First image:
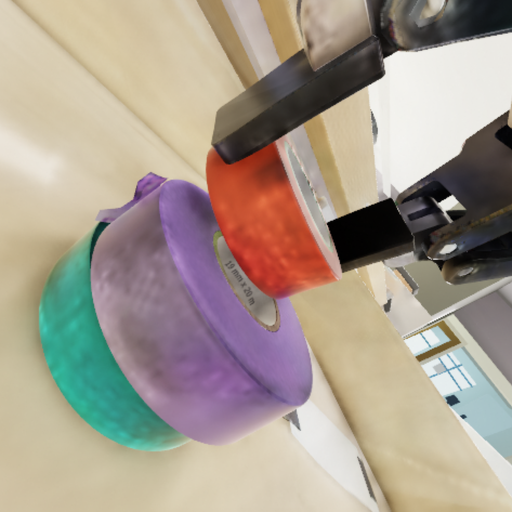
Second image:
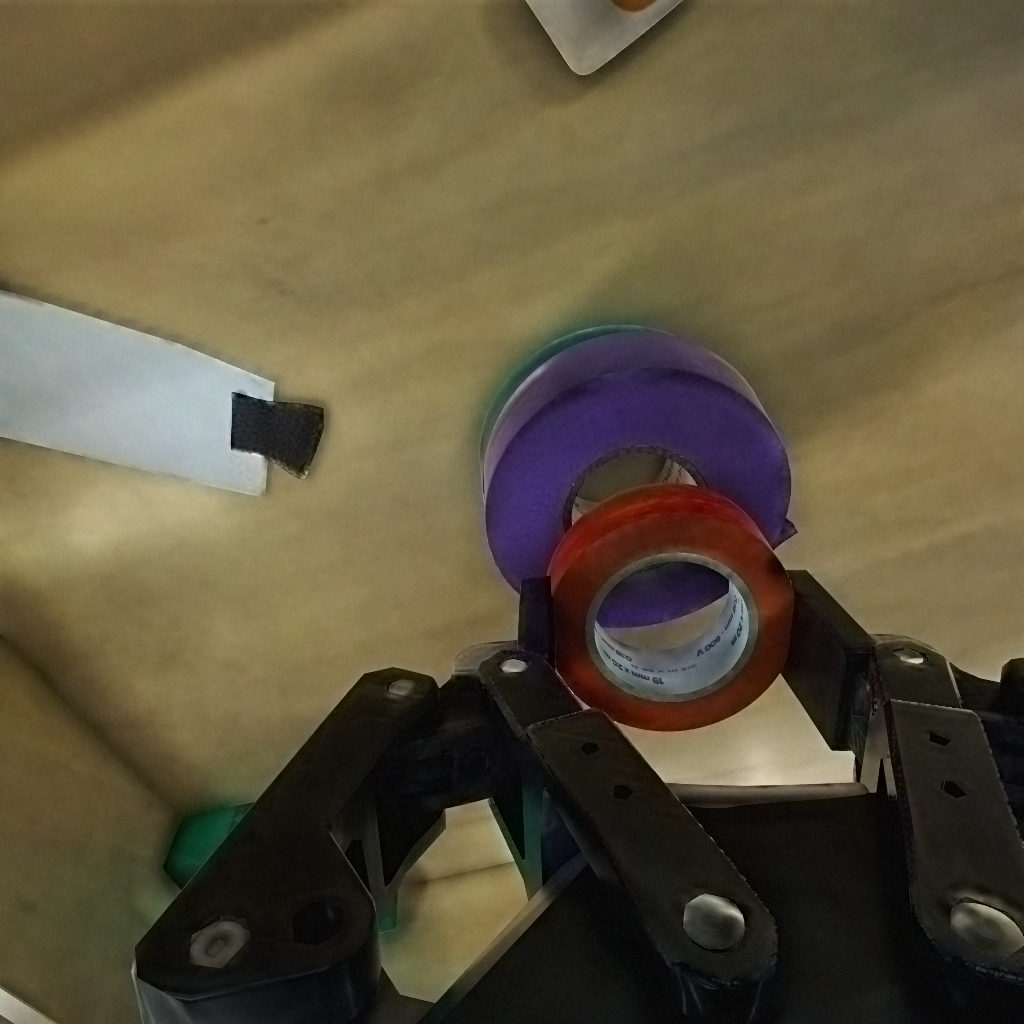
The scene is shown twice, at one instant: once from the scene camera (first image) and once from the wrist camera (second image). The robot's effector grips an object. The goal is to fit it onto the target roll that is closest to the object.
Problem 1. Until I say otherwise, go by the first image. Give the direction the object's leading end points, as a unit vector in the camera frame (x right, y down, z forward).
[-0.86, 0.35, 0.37]
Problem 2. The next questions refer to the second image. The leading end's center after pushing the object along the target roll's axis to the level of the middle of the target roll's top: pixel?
[651, 566]
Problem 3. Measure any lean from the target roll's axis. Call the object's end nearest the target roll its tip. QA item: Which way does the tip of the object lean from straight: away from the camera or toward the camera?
The tip leans 13.3° away from the camera.
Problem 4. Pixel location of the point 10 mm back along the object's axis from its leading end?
[665, 608]
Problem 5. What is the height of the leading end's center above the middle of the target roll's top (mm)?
9.0
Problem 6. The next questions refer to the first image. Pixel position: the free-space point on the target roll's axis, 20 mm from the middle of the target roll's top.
[306, 241]
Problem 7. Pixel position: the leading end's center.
[255, 223]
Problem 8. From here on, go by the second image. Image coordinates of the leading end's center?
[658, 589]
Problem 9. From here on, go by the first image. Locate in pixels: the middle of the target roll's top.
[250, 277]
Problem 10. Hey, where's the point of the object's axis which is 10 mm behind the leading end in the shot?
[282, 210]
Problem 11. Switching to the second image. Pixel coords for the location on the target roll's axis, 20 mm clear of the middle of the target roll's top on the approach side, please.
[651, 565]
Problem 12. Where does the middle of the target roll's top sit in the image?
[635, 514]
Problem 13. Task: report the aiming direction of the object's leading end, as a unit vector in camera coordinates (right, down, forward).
[0.03, -0.33, 0.94]
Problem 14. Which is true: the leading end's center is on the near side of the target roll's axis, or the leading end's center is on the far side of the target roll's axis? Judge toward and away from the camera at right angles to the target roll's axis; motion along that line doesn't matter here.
Far side
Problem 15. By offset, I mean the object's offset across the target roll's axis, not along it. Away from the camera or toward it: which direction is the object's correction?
Toward the camera.
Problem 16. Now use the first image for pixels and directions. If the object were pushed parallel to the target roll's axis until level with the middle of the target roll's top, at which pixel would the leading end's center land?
[233, 237]
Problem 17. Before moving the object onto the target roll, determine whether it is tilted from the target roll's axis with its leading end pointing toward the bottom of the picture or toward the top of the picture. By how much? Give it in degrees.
10.2° up
